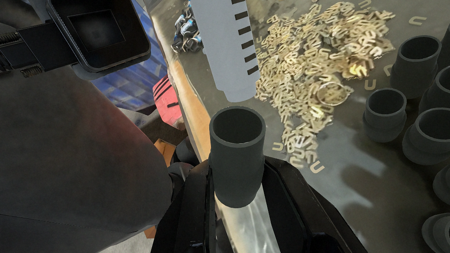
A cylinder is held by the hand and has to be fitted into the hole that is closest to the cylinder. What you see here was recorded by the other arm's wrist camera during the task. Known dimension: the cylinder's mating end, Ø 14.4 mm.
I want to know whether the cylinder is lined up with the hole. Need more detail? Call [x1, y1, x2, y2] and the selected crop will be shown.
[110, 0, 320, 210]
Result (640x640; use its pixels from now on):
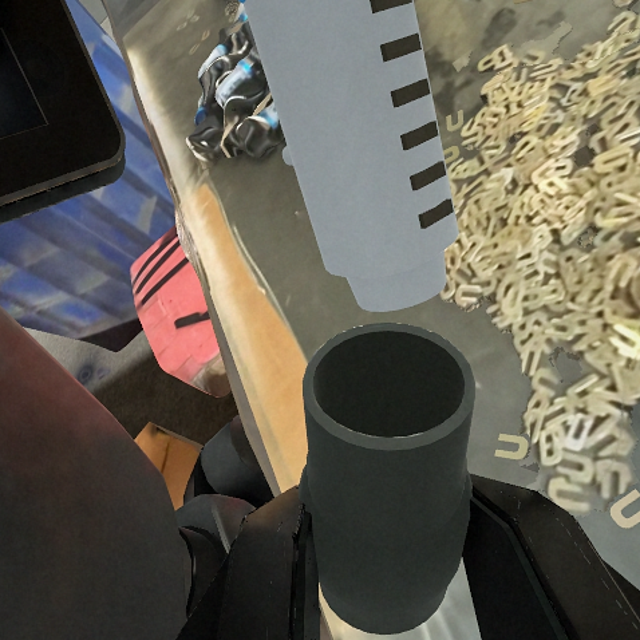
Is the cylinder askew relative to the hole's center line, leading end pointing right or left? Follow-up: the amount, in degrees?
right, 15°
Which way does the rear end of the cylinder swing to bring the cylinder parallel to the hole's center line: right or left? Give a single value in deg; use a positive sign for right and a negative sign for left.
15
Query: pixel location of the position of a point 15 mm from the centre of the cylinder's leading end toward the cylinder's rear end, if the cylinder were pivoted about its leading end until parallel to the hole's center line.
(405, 160)
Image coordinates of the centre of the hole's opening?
(388, 376)
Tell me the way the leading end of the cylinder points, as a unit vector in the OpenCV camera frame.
[0.27, 0.84, 0.46]
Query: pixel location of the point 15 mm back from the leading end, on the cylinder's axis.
(366, 152)
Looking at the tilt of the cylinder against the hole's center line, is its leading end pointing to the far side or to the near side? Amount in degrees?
near side, 16°
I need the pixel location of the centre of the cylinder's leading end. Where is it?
(401, 291)
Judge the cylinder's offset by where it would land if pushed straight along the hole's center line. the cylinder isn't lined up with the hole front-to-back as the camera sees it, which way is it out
back, away from the camera
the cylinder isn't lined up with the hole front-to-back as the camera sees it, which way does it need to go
forward, toward the camera
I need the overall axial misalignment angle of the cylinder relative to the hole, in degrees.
21°
